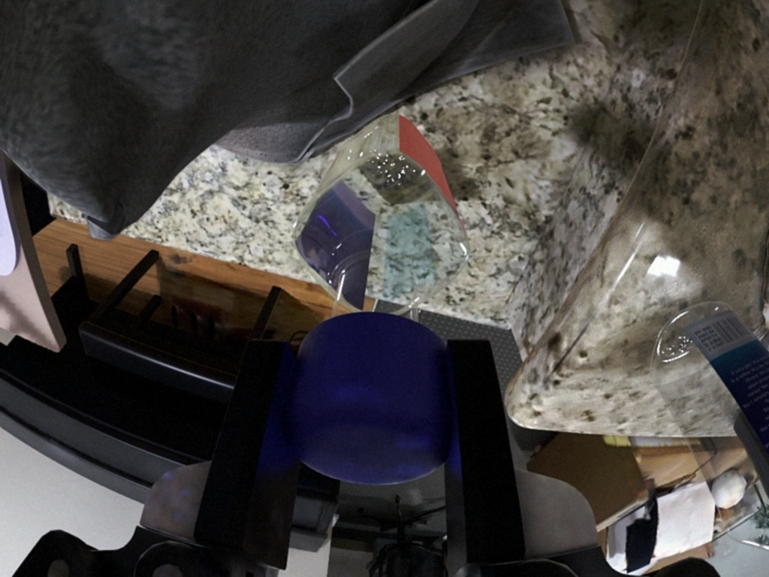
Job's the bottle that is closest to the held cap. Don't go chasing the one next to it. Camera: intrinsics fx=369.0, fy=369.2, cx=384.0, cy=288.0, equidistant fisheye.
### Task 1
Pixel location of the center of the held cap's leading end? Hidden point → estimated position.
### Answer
[374, 369]
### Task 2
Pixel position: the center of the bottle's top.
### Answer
[374, 321]
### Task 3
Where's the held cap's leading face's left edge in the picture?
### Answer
[298, 361]
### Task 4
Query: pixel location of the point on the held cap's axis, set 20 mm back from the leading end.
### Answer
[365, 457]
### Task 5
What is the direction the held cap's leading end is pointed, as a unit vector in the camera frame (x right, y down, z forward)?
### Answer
[0.06, -0.60, 0.80]
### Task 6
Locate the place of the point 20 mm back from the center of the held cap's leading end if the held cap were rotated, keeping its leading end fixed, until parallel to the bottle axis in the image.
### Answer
[369, 456]
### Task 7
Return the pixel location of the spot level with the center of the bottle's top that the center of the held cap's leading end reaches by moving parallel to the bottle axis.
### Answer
[380, 281]
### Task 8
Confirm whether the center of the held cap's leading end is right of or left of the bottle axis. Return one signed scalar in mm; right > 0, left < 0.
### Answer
1
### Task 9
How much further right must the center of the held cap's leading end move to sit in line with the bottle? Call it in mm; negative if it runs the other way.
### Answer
-1
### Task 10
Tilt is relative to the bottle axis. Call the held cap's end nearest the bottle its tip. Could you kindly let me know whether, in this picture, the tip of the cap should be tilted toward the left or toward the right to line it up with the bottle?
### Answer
The tip should be tilted toward the left.
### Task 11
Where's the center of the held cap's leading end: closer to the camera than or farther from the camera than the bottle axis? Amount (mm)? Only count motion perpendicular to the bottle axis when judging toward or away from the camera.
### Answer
closer, 14 mm
